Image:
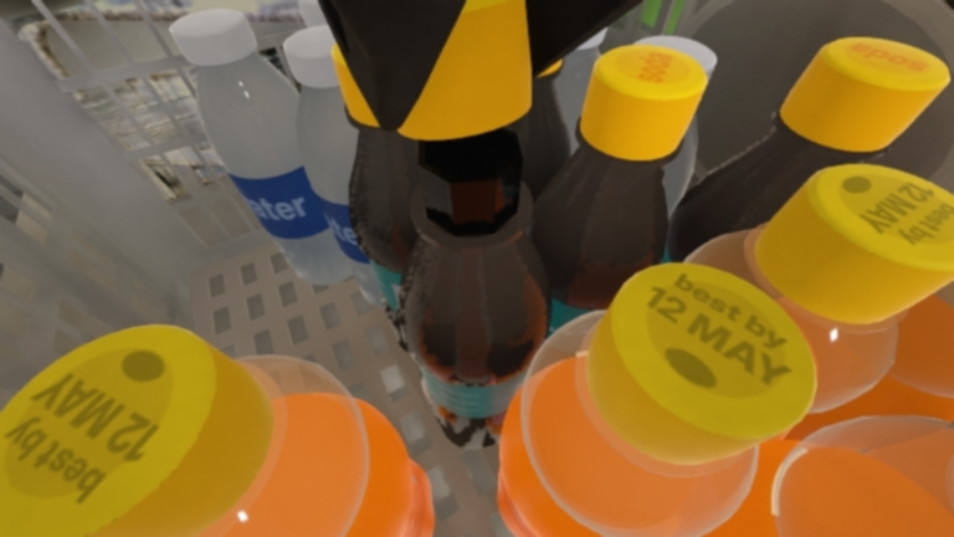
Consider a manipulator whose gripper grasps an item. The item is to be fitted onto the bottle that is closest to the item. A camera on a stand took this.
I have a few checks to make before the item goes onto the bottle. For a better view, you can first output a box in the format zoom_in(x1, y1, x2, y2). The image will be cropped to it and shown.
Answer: zoom_in(330, 0, 560, 230)
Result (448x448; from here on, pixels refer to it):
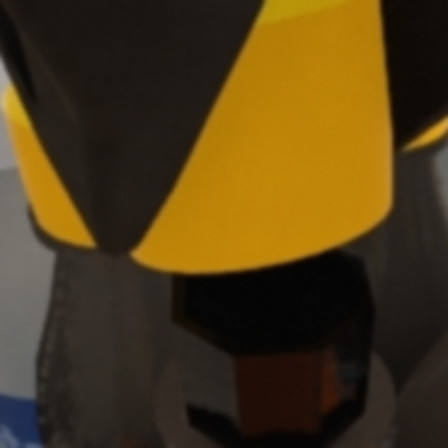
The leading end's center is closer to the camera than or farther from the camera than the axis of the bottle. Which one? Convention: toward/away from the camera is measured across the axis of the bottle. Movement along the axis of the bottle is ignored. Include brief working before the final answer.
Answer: Leading end at (258, 219), bottle at (270, 289)
Gap along the axis ≈ 6.3 mm
Pushed straight on, it lands at (261, 272)
Its miss has a component of 17.5 px farther from the camera
Scale that way ≈ 5.41 px/mm
Offset = 17.5 / 5.41 = 3.2 mm
Answer: Farther
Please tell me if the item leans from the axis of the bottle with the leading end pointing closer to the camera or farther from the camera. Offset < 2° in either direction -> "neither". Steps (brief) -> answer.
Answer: If it were straight, the item would be seen about 60° from end-on
It's seen about 74° from end-on
Its tail end leans 74 - 60 = 14° farther from the camera, so its leading end points closer to the camera
Answer: Closer
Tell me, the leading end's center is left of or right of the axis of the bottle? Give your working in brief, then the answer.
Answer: Leading end at (258, 219), bottle at (270, 289)
Gap along the axis ≈ 6.3 mm
Pushed straight on, it lands at (261, 272)
Its miss has a component of 8.6 px left
Scale that way ≈ 9.1 px/mm
Offset = 8.6 / 9.1 = 0.9 mm
Answer: Left
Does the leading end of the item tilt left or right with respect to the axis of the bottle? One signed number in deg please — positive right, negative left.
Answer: 8
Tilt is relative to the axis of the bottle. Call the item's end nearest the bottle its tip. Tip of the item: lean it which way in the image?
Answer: Left
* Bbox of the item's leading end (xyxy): [128, 176, 392, 273]
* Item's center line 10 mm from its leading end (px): (239, 112)
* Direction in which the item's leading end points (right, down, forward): [0.16, 0.76, 0.63]
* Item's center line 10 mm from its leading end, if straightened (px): (254, 118)
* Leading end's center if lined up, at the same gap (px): (268, 236)
